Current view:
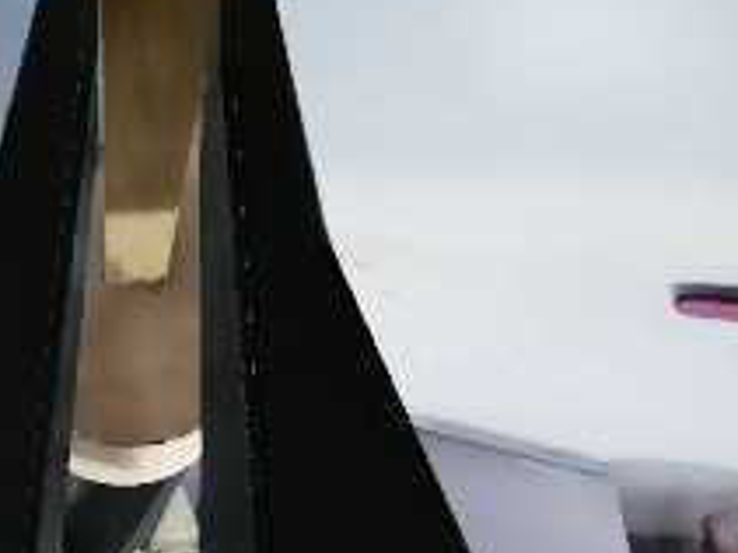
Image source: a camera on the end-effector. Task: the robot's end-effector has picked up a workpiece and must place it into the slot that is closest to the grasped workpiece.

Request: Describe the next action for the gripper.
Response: Tilt the workpiece's tail end 3° up in the image, pivoting on its leading end. Roll it 15° clockwise, as seen from its tail end. Then push it straight in.
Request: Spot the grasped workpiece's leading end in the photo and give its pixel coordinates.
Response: [136, 274]
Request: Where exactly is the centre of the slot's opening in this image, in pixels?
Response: [133, 279]
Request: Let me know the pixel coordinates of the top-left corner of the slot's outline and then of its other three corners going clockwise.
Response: [105, 264], [165, 280], [161, 294], [101, 279]
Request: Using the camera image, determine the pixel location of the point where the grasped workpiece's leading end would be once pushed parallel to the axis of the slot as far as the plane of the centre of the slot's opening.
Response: [135, 281]
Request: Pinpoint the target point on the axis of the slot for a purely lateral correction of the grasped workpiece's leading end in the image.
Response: [134, 272]
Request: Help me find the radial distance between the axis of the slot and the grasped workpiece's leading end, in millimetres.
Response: 0.5 mm
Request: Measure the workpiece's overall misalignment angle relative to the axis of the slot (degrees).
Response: 3°
